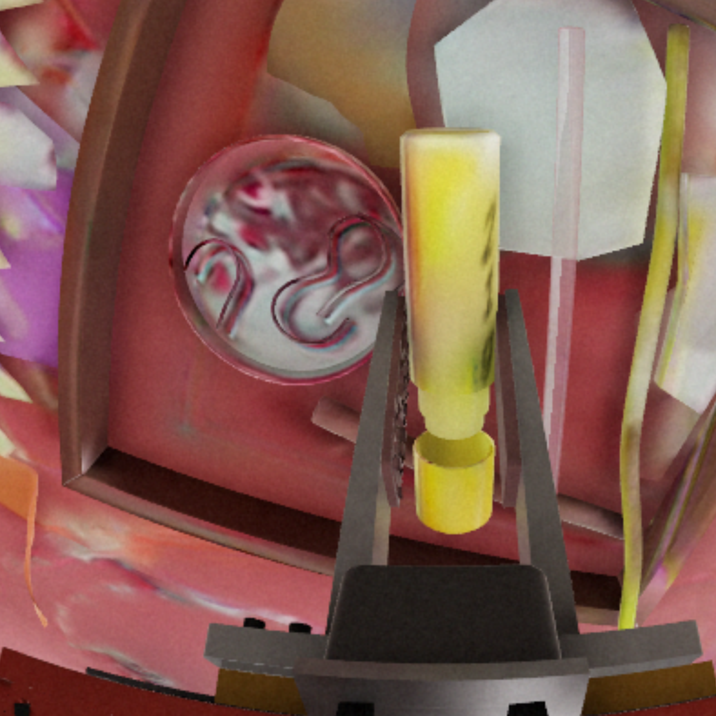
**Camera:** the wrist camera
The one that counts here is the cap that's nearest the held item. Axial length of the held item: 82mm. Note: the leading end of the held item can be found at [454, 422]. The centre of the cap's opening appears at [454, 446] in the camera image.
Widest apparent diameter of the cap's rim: 71 px
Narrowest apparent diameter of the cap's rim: 40 px
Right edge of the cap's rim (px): [490, 446]
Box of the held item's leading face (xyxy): [424, 407, 483, 439]
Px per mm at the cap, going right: 3.4
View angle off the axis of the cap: 55 degrees
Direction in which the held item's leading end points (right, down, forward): [0.00, 0.92, 0.39]
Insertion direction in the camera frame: [-0.02, 0.93, 0.37]
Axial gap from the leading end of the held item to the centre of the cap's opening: 7.3 mm
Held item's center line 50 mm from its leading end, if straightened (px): [455, 256]
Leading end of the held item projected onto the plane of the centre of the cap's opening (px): [454, 443]
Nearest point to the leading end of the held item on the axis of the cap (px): [454, 425]
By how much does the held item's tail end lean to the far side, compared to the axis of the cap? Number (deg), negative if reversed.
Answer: -1
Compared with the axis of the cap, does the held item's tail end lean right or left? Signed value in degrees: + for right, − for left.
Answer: -1
